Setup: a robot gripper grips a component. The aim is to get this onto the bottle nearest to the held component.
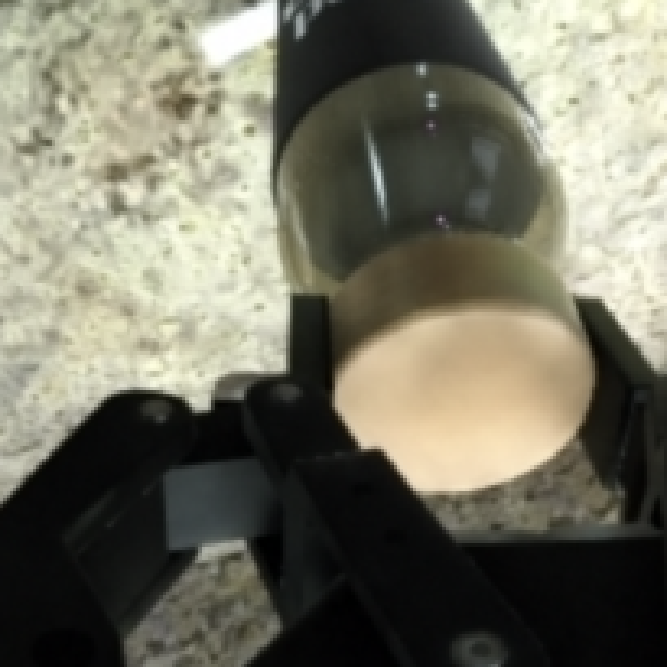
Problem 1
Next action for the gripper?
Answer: It's lined up and straight, so slide it straight on.
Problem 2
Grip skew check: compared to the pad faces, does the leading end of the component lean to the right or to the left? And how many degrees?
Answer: 0 deg
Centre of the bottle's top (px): x=443, y=315
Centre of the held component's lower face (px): x=447, y=333
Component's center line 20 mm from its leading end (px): x=460, y=407
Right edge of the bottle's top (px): x=544, y=289
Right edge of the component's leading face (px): x=571, y=303
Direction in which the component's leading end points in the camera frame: [0.03, -0.49, 0.87]
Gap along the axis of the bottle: 4.9 mm
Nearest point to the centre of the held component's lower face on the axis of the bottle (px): x=447, y=331
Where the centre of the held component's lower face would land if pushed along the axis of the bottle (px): x=443, y=317
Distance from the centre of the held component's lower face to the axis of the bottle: 0.5 mm
